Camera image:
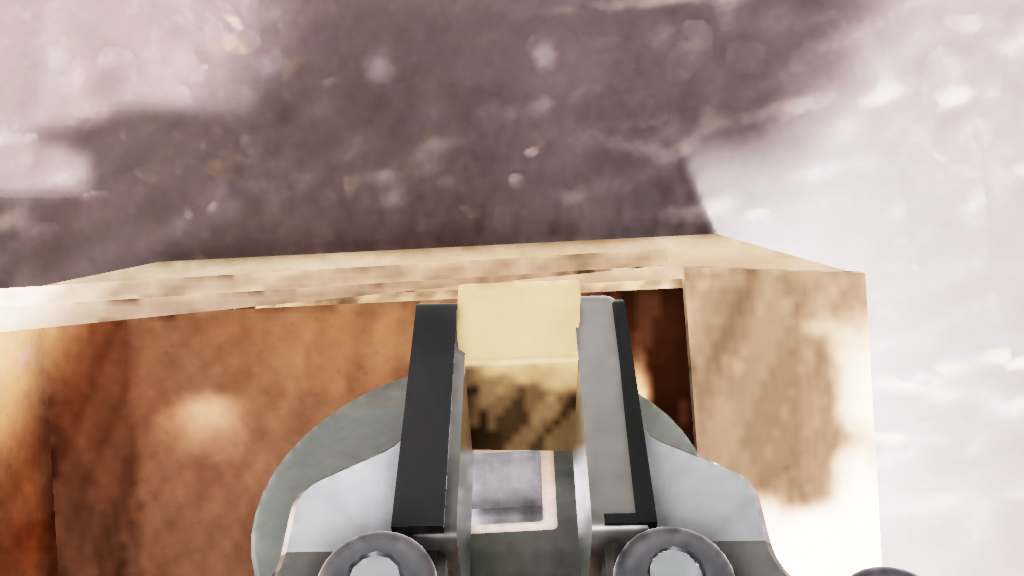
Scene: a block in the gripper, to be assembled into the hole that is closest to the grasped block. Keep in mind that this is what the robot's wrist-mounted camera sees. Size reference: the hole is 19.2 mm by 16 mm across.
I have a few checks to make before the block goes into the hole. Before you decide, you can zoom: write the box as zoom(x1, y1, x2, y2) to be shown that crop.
zoom(320, 100, 780, 560)
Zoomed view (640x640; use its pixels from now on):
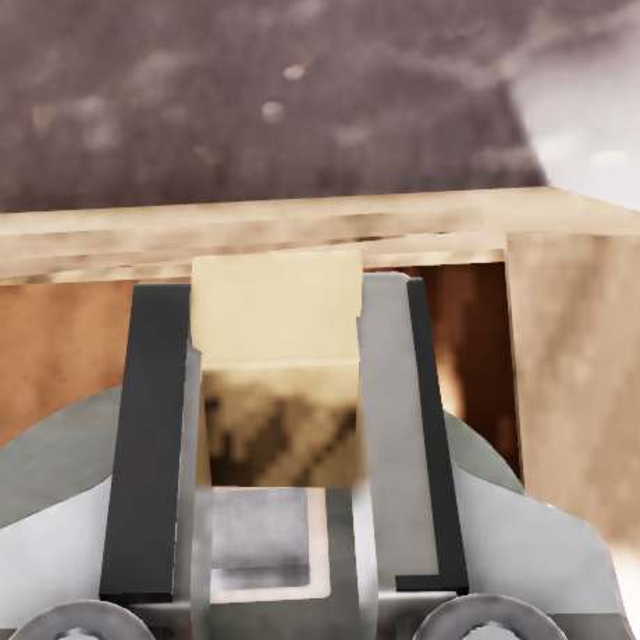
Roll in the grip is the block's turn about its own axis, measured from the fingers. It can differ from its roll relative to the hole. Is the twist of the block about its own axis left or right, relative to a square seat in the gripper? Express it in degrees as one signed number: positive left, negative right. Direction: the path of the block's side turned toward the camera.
+1
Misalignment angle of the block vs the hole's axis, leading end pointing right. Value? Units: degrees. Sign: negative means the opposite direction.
-4
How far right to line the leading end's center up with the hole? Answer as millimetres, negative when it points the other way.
-7.7
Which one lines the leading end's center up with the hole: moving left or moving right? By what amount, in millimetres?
7.7 mm left
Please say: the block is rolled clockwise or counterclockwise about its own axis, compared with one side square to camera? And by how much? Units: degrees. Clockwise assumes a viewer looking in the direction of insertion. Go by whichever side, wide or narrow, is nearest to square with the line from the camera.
2 degrees counterclockwise
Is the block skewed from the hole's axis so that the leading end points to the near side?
no
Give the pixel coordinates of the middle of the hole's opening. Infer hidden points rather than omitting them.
(222, 538)
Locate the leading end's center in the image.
(282, 431)
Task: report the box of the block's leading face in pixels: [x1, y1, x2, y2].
[195, 375, 370, 490]
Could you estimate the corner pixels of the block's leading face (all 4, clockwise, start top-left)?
(201, 375), (362, 377), (370, 490), (195, 488)
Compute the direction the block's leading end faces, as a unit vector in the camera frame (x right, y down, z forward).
[-0.01, 0.71, 0.71]
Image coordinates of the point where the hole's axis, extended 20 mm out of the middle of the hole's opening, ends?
(204, 393)
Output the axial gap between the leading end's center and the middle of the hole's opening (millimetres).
14.2
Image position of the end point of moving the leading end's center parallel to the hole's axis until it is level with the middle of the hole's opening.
(291, 532)
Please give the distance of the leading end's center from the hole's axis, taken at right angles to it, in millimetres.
7.7
